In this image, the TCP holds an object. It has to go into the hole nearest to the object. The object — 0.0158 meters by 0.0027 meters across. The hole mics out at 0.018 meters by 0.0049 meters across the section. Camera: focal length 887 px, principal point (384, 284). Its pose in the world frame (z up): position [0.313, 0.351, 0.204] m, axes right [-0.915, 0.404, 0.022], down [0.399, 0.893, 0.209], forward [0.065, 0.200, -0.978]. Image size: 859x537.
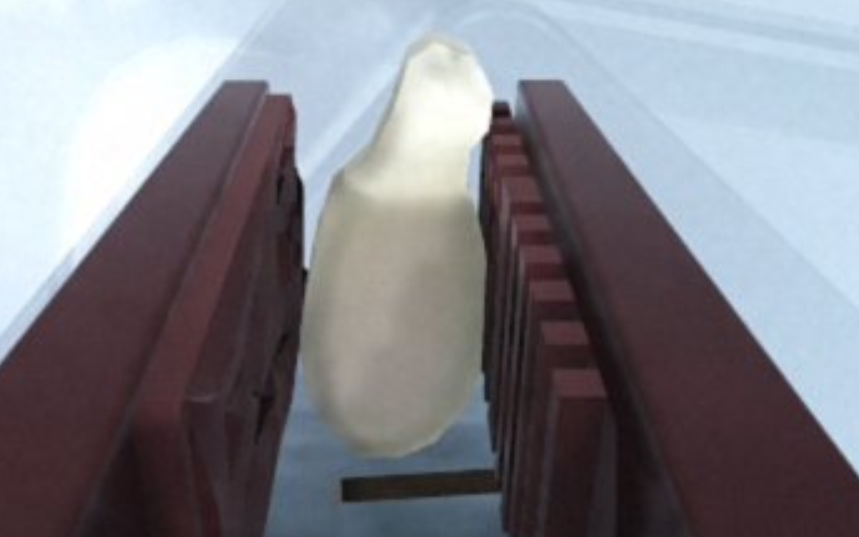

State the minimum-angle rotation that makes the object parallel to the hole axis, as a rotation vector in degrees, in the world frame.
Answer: [10, -4, 7]
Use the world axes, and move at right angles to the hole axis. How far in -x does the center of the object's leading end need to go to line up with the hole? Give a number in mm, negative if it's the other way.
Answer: 5
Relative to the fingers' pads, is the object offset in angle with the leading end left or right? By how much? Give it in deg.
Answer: Left, 7.1°
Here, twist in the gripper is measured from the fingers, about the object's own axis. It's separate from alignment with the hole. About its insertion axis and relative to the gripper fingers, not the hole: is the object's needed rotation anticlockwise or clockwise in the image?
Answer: clockwise
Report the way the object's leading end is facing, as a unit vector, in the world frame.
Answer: [0.50, 0.85, -0.18]
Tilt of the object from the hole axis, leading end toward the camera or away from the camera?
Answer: Away
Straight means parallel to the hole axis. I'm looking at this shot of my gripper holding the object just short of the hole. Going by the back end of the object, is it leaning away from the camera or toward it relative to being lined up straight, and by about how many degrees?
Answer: Toward the camera, 10.1°
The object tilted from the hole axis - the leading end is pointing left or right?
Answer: Left
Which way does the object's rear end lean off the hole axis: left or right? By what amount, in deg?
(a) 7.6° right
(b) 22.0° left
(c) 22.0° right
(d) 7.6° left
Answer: a
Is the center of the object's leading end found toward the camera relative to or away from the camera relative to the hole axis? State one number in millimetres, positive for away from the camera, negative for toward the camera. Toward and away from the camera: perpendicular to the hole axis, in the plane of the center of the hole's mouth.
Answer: 2
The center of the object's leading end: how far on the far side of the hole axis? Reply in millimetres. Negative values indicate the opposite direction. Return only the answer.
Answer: 2
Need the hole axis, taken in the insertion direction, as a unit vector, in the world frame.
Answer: [0.40, 0.92, 0.00]
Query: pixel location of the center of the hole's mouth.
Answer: (445, 483)
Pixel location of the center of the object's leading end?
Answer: (383, 449)
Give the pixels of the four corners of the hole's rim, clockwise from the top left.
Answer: (337, 478), (539, 465), (556, 489), (342, 503)
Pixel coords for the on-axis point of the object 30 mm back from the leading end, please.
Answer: (431, 104)
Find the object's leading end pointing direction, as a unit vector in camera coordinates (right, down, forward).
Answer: [-0.12, 0.92, 0.38]
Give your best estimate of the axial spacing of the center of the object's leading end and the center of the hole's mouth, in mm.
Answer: 2 mm
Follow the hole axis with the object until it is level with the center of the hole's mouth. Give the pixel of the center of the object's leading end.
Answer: (383, 474)
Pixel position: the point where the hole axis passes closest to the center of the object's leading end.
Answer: (445, 457)
